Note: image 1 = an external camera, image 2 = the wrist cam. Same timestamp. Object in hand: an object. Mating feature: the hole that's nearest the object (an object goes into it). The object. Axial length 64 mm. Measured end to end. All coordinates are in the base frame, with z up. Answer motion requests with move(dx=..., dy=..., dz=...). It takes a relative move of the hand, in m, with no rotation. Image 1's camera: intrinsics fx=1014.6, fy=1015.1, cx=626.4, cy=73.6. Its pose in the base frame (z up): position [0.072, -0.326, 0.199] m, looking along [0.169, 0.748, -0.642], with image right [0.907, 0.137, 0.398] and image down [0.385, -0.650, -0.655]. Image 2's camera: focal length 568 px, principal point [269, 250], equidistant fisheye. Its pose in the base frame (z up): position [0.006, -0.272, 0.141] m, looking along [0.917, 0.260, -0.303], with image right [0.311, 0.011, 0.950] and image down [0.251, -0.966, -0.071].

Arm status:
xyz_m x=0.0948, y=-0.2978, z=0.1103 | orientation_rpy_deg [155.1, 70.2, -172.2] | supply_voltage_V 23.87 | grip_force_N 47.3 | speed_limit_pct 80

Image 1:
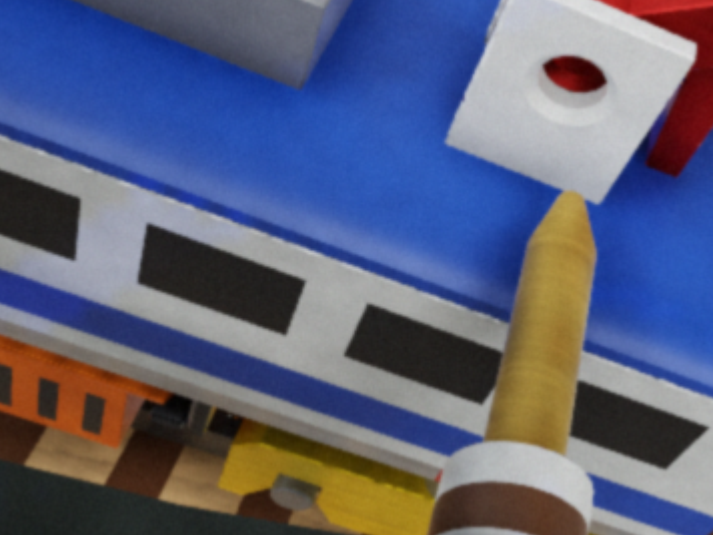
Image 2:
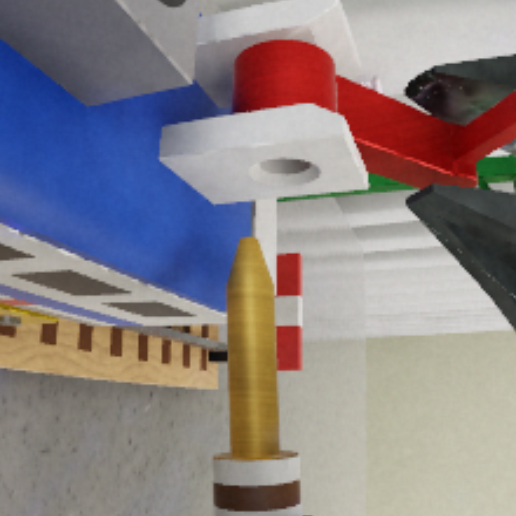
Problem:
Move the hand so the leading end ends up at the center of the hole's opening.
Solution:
move(dx=-0.0050, dy=0.0093, dz=0.0079)
